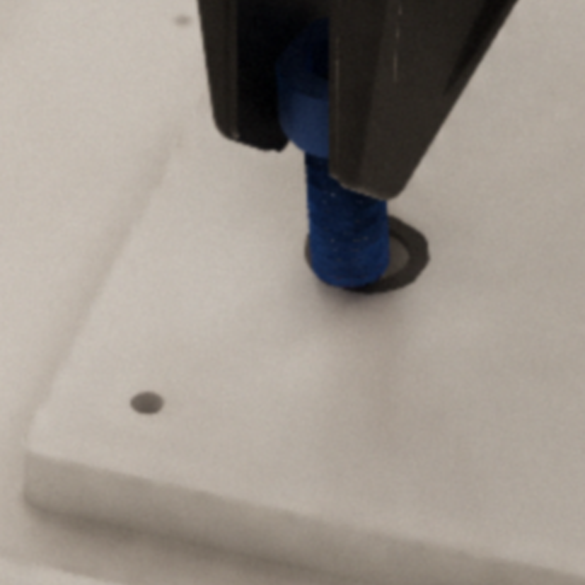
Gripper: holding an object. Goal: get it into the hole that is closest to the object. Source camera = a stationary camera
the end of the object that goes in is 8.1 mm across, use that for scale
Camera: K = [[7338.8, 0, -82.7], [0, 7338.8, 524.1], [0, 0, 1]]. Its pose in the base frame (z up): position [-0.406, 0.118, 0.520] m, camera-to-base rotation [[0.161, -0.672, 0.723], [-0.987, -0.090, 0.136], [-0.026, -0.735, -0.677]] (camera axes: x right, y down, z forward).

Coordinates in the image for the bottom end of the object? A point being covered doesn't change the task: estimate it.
[350, 264]
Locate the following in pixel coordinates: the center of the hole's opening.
[366, 252]
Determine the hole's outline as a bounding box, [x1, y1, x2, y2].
[323, 224, 409, 280]
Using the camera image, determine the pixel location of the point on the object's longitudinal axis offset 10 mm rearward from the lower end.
[346, 194]
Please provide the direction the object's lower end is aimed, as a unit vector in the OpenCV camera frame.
[0.09, 0.69, 0.72]
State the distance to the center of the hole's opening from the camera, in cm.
75.4 cm
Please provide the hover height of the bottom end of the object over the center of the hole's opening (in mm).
1.1 mm
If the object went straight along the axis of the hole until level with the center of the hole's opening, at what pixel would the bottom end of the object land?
[350, 272]
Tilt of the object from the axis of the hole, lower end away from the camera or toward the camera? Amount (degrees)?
Away, 4°
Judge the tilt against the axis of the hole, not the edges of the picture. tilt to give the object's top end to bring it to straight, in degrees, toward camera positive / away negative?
-4°
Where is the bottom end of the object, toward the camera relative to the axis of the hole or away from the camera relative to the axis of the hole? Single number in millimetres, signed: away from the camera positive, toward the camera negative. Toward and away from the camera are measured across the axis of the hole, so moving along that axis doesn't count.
-3.3
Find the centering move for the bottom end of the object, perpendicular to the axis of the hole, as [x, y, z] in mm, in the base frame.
[3.4, -1.2, 0.0]
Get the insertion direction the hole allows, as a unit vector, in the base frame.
[0.00, 0.00, -1.00]
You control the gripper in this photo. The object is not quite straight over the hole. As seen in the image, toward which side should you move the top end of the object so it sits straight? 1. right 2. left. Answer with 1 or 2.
1
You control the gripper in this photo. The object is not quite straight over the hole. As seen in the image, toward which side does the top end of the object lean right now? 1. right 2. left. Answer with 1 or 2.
2
